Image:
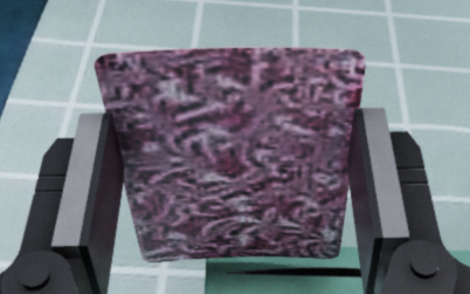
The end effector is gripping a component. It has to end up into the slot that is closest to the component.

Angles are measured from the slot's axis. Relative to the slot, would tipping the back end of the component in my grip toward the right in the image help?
Yes
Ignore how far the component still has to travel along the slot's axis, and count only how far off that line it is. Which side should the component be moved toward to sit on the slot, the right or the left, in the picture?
right
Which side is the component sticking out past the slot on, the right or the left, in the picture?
left
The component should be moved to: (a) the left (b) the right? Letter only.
b
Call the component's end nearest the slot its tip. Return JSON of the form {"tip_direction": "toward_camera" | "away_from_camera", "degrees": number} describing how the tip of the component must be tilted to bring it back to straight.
{"tip_direction": "toward_camera", "degrees": 5}
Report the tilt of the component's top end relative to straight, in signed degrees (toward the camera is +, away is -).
+5°
